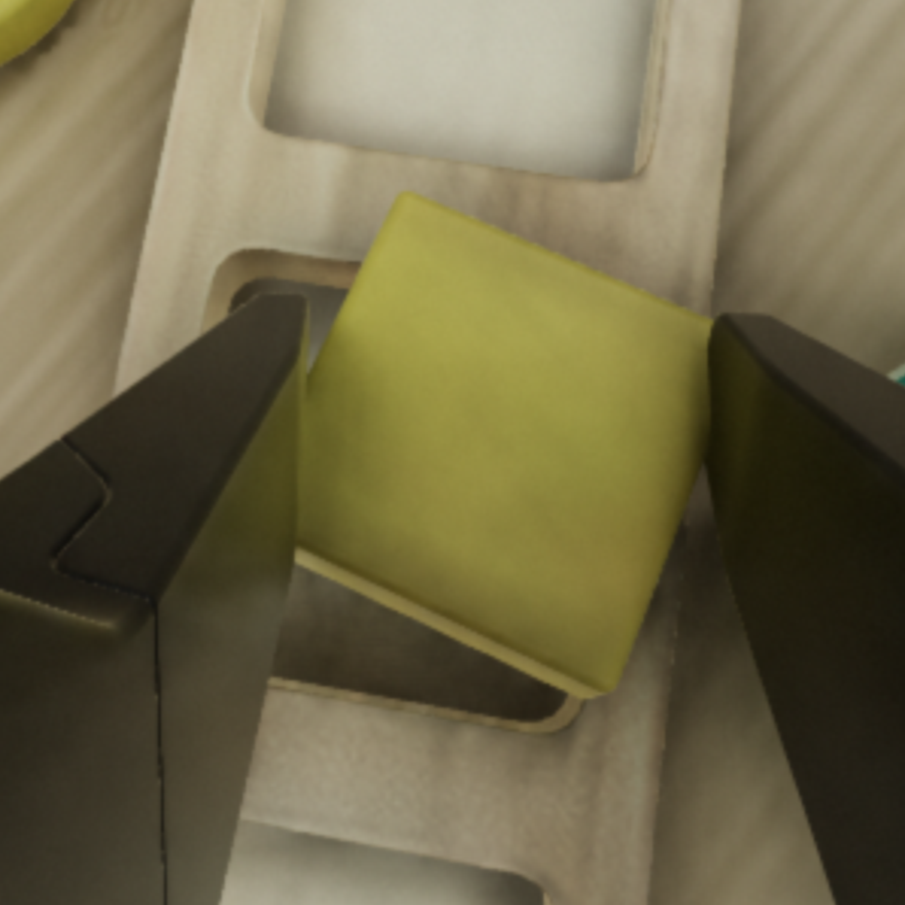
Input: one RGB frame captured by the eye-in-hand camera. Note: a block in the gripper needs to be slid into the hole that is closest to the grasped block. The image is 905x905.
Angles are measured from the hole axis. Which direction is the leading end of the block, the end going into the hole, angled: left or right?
left
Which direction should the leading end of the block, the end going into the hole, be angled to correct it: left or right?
right
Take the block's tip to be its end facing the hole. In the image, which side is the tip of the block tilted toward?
Left
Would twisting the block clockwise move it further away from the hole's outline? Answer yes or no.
Yes
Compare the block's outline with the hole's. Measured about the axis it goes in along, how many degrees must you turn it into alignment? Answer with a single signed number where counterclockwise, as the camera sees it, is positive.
+15 degrees
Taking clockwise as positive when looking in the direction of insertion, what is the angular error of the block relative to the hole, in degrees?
15°
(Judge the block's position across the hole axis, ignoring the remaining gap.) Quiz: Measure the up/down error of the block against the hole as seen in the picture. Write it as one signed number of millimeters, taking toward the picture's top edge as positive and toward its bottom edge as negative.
+2 mm
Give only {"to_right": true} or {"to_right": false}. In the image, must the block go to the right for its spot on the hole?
{"to_right": false}
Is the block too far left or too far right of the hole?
right
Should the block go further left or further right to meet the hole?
left
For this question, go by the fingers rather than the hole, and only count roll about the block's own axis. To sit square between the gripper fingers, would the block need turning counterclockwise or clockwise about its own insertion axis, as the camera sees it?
Counterclockwise
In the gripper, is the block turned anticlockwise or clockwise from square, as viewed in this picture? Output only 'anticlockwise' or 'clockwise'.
clockwise
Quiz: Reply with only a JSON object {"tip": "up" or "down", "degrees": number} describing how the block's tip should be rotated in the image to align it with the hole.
{"tip": "up", "degrees": 6}
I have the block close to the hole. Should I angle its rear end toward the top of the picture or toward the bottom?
Bottom
